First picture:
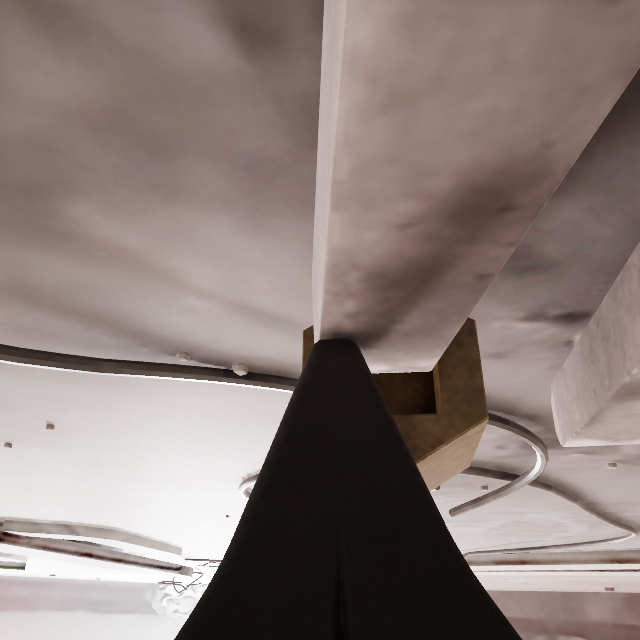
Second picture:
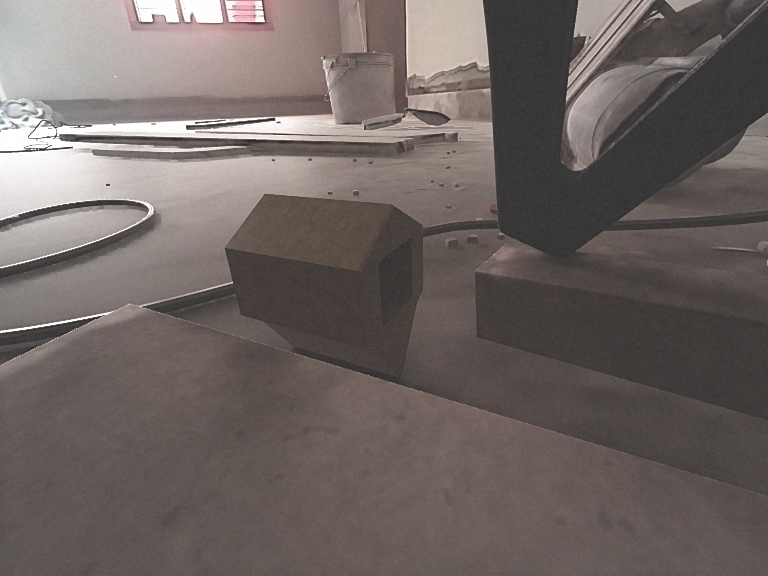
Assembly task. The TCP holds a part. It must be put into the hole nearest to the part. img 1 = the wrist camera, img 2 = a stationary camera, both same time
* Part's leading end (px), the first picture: (369, 322)
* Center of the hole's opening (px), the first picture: (389, 370)
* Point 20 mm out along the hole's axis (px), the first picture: (384, 319)
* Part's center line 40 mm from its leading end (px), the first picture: (430, 115)
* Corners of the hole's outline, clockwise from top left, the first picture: (341, 331), (434, 326), (442, 413), (343, 417)
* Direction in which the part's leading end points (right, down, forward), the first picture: [-0.04, 0.40, 0.92]
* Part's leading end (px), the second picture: (490, 288)
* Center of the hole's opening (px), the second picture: (397, 281)
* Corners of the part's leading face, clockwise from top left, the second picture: (472, 270), (506, 242), (505, 303), (474, 337)
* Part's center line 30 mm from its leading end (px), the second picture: (656, 322)
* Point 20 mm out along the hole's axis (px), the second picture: (481, 296)
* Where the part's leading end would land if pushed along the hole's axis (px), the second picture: (401, 273)
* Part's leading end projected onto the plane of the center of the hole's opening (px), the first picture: (378, 376)
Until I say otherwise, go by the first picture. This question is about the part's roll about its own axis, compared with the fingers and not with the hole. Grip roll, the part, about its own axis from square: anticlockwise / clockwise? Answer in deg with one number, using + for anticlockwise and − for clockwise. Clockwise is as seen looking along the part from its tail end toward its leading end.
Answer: 0
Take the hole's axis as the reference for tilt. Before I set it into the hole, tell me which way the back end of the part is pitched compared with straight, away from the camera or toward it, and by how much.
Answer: Toward the camera by 4°
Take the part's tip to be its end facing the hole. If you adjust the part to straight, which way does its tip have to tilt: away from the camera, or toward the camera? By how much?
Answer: Toward the camera, 4 degrees
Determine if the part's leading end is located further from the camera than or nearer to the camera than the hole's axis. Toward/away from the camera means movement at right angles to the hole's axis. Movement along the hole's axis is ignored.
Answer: Nearer
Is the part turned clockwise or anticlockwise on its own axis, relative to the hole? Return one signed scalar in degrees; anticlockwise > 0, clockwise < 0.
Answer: 2
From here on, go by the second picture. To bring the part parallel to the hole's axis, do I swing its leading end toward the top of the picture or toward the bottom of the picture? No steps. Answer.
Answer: Down
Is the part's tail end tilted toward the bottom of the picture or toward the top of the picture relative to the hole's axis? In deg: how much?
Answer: Down, 2 deg
